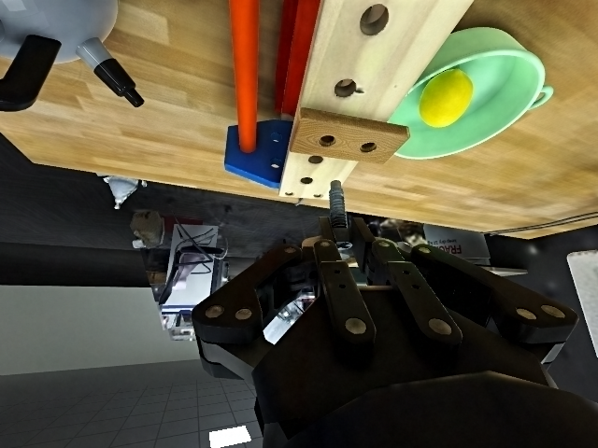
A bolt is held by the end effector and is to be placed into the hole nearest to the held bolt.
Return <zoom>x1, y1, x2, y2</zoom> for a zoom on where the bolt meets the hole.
<zoom>250, 110, 380, 240</zoom>
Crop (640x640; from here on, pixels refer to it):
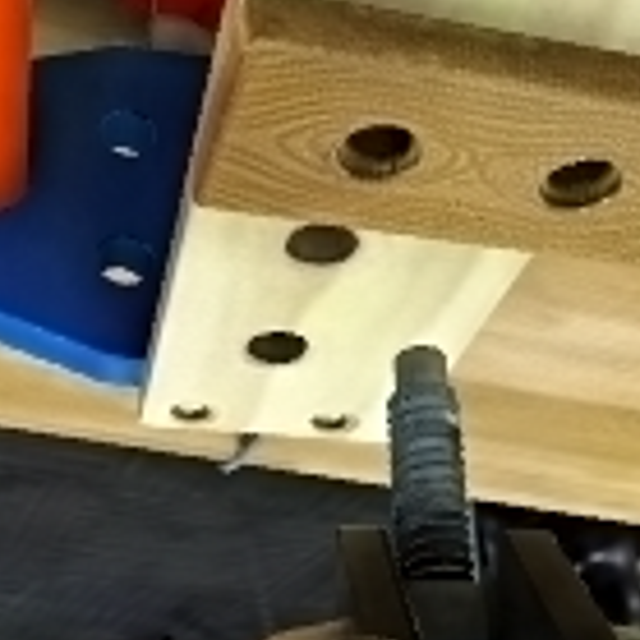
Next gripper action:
Tilt the bolt's tail end 5 degrees away from the camera, pivoting on its leading end. Move the bolt 4.2 mm left and 8.4 mm toward the camera. Then slide it straight in.
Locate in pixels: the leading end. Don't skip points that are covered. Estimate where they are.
(419, 358)
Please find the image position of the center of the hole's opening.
(378, 155)
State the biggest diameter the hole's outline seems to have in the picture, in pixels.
82 px
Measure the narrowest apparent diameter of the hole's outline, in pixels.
53 px
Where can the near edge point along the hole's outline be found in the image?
(376, 127)
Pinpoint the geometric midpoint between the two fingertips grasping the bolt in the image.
(438, 593)
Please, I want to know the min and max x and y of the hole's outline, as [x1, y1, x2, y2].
[337, 127, 419, 181]
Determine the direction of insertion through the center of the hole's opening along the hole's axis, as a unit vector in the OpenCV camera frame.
[-0.02, -0.94, 0.34]
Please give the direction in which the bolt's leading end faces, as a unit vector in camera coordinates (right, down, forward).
[0.00, -0.91, 0.42]
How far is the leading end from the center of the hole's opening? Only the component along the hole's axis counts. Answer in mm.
33.1 mm
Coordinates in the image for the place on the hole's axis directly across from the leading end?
(390, 334)
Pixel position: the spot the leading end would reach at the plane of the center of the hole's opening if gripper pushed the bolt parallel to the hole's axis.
(406, 184)
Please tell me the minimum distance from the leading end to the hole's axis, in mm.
9.4 mm
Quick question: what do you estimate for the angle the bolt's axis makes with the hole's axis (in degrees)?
5 degrees
